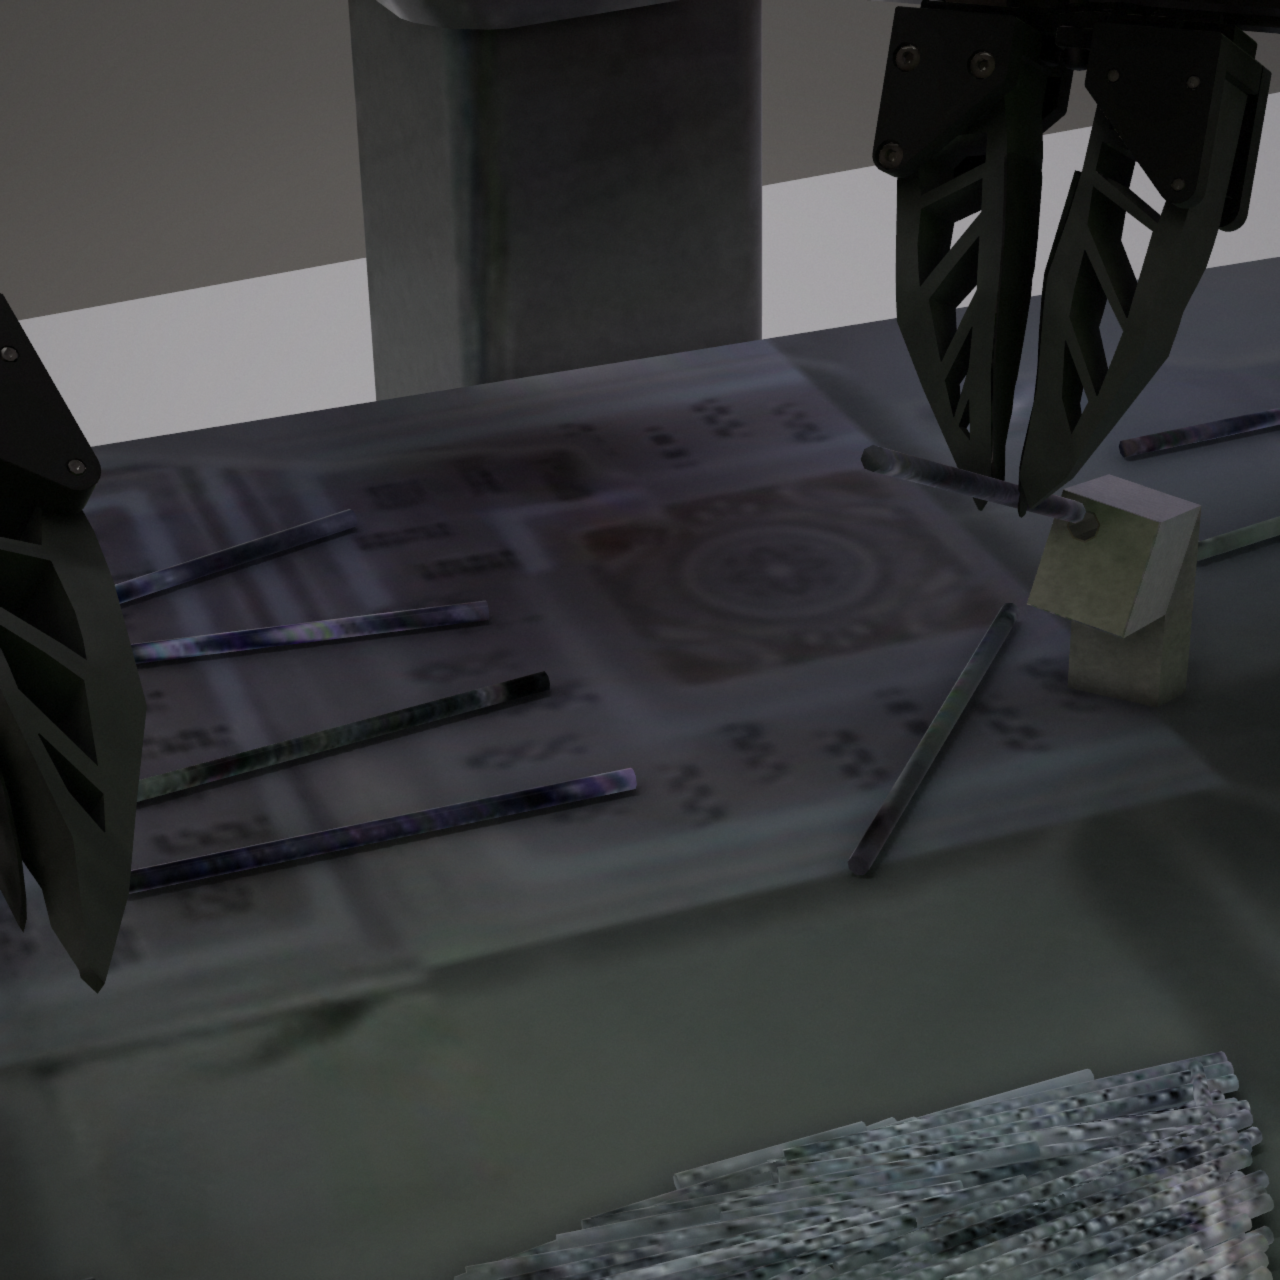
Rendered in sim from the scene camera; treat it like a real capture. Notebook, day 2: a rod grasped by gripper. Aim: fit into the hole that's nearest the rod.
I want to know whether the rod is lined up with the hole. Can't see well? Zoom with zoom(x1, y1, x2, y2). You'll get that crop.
zoom(1020, 460, 1120, 560)
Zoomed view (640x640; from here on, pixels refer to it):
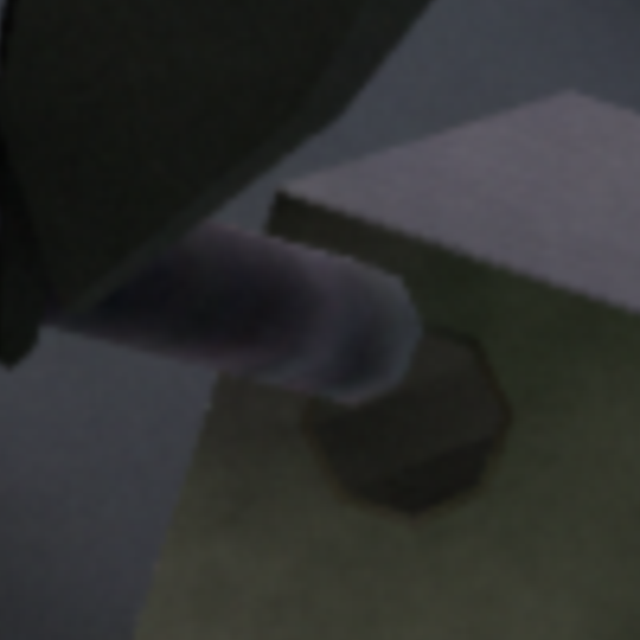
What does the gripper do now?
Tilt the rod's back end 5.3° right and 9.4° down in the image, pivoting on its leading end. Shift the rod 0.13 cm right and 0.31 cm down in the image. Then slide it straight in.
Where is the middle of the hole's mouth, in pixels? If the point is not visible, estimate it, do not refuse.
[406, 419]
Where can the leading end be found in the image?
[351, 332]
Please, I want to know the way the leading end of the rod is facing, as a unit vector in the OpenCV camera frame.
[0.45, 0.04, 0.89]
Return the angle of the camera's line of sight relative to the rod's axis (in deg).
18.8
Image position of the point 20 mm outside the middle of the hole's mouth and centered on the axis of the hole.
[262, 474]
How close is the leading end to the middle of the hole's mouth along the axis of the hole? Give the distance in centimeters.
Can't tell exactly when looking along the axis: roughly 0.00 to 1.70 cm. A look from the side would help.
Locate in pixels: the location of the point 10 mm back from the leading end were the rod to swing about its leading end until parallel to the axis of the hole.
[280, 358]
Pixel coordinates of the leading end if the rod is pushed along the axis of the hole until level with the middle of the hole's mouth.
[370, 325]
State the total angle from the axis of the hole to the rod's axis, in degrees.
10.8
